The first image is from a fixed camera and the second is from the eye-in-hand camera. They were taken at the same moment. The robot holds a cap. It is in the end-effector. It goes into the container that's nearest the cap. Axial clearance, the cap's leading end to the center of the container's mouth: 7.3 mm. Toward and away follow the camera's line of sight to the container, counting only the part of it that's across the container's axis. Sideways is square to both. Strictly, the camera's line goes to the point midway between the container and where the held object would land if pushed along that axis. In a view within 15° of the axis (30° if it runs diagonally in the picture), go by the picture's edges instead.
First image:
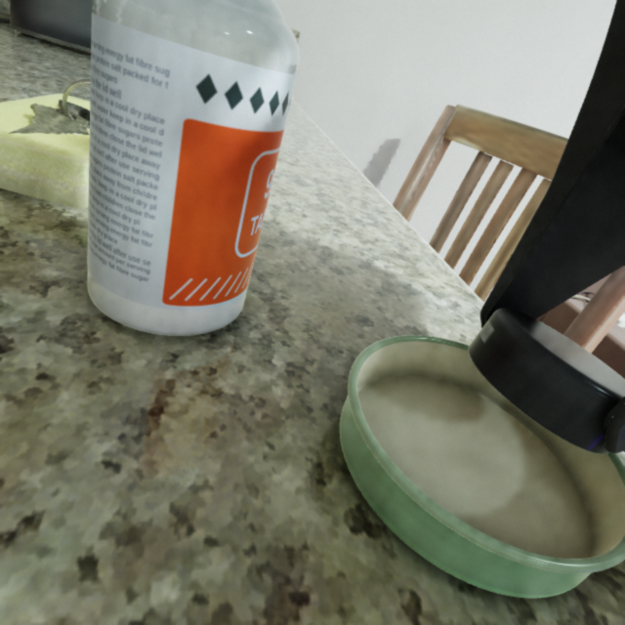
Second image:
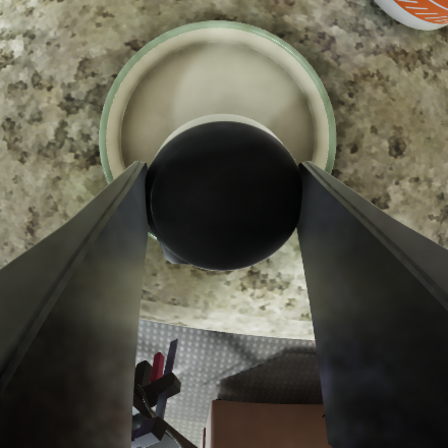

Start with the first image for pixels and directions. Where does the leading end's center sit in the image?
[534, 394]
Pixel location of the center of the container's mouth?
[488, 420]
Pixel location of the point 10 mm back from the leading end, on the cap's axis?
[560, 364]
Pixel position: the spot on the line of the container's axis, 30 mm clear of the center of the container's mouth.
[551, 324]
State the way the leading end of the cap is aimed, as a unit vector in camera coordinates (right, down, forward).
[-0.47, 0.80, 0.37]
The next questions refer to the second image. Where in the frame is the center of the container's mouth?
[217, 138]
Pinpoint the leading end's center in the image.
[222, 184]
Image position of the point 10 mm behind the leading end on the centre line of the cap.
[223, 198]
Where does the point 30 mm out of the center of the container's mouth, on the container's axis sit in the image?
[217, 138]
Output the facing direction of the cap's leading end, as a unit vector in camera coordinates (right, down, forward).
[-0.04, -0.35, 0.93]
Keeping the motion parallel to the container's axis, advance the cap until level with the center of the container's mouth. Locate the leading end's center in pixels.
[222, 181]
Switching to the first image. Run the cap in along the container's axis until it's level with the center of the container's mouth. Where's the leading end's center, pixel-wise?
[520, 414]
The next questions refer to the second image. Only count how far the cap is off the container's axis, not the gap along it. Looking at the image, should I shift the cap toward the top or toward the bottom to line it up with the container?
Shift it toward the top of the image.
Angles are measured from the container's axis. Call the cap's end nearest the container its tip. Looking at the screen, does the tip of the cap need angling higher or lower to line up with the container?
Lower
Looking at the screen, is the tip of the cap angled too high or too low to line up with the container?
Too high
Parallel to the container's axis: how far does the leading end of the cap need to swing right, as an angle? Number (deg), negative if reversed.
1
